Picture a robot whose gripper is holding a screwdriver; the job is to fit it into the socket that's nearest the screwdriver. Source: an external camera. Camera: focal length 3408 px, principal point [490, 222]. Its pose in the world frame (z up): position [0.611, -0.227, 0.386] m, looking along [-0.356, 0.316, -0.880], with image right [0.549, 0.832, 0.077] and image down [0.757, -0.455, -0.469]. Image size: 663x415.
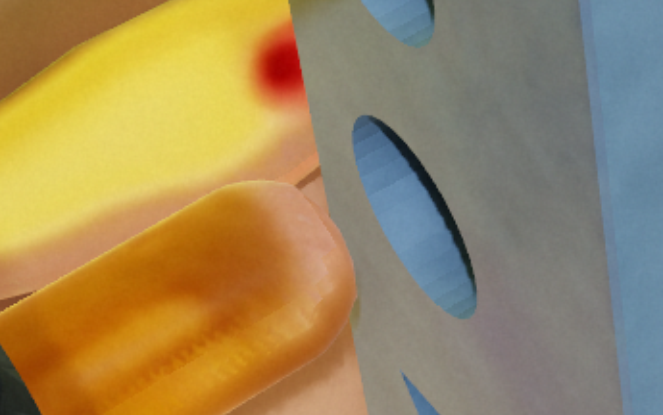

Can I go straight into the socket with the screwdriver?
Not yet. Swing the screwdriver's back end 2° toward the top of the picture and 7° toward the viewer, pivoting on its leading end. Move the screwdriver 2.3 mm toward the bottom of the picture and 1.5 mm away from the viewer. Then guide it straight in.
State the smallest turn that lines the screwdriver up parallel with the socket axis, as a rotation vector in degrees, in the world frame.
[-7, 0, 0]
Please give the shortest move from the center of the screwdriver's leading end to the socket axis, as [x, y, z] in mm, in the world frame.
[1.6, 0.0, -2.3]
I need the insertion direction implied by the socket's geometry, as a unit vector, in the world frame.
[0.00, 1.00, 0.00]
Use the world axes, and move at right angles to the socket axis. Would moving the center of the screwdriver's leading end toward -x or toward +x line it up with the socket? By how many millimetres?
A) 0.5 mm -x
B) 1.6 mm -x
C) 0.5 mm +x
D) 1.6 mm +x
D
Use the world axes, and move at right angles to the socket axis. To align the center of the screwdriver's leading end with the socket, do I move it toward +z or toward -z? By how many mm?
2.3 mm -z
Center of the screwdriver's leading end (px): [339, 230]
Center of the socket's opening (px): [413, 217]
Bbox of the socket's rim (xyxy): [352, 114, 477, 319]
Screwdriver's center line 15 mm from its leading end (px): [205, 309]
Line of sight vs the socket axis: 73°
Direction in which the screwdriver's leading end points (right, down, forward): [0.84, -0.50, 0.20]
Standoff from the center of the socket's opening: 7.7 mm
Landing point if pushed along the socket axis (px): [406, 194]
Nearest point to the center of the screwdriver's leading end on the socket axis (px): [346, 254]
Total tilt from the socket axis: 7°
